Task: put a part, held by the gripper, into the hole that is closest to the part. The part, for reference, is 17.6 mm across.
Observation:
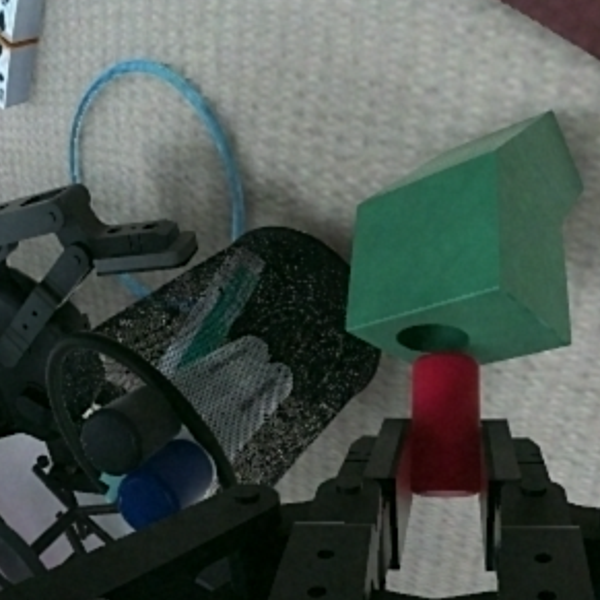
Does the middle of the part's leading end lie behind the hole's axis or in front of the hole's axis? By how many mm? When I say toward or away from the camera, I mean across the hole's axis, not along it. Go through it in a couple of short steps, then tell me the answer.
Leading end at (445, 361), hole at (432, 339)
Gap along the axis ≈ 3.0 mm
Pushed straight in, it lands at (445, 351)
Its miss has a component of 11.7 px away from the viewer
Scale that way ≈ 1.47 px/mm
Offset = 11.7 / 1.47 = 8.0 mm
So: Behind, 8.0 mm
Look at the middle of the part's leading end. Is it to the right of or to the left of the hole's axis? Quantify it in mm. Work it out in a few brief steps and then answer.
Leading end at (445, 361), hole at (432, 339)
Gap along the axis ≈ 3.0 mm
Pushed straight in, it lands at (445, 351)
Its miss has a component of 13.3 px to the right
Scale that way ≈ 3.89 px/mm
Offset = 13.3 / 3.89 = 3.4 mm
So: Right, 3.4 mm
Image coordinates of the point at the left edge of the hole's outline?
(396, 338)
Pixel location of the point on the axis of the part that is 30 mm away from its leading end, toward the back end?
(446, 475)
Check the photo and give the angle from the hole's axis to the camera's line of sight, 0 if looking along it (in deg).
67 degrees
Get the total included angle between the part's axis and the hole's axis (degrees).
1 degree
